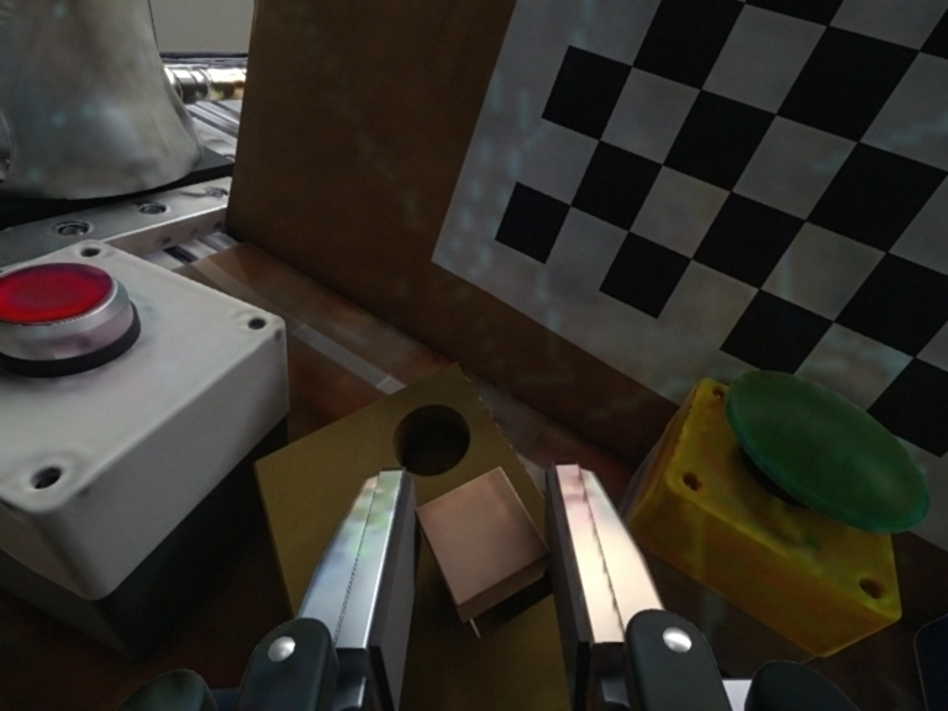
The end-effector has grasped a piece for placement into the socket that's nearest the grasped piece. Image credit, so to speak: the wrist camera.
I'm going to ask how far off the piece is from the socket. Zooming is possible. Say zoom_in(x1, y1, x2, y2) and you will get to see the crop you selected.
zoom_in(360, 441, 630, 711)
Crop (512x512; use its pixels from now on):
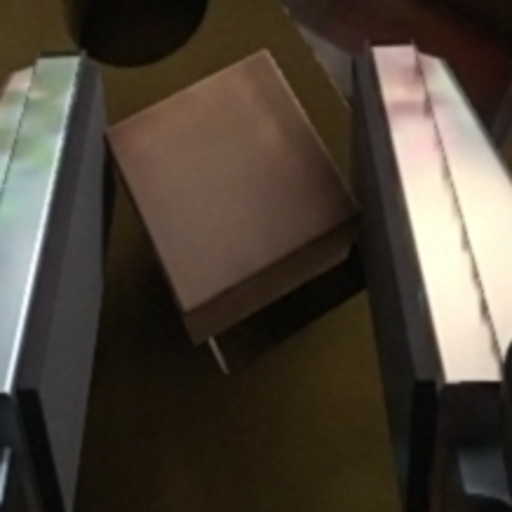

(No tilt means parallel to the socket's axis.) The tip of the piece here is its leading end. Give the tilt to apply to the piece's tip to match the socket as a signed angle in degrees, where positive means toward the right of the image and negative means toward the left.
+4°

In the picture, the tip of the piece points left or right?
left

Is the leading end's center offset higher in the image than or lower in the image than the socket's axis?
Higher

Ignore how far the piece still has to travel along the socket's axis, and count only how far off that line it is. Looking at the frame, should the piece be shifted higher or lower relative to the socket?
Lower

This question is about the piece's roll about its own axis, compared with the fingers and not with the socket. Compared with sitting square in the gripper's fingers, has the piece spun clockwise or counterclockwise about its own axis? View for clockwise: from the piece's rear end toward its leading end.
Counterclockwise

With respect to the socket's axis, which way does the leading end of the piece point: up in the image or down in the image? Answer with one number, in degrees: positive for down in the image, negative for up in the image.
0

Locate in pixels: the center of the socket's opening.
(262, 236)

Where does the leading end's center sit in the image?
(232, 220)

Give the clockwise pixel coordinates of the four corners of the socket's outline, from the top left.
(144, 201), (293, 116), (388, 274), (225, 376)

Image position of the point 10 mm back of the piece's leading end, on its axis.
(230, 196)

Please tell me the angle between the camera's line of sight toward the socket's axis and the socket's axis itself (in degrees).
13

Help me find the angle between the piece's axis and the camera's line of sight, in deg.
14

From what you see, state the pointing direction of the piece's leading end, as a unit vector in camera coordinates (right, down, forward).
[0.04, 0.59, 0.81]

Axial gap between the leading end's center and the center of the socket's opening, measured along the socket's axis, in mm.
Can't tell exactly when looking along the axis: probably 0 to 13 mm. A look from the side would settle it.

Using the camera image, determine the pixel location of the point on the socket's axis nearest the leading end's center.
(259, 227)

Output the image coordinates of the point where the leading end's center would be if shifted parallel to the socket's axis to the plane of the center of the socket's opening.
(236, 229)

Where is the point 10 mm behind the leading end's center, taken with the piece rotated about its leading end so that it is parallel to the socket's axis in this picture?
(223, 197)

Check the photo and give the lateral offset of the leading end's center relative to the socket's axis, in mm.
3
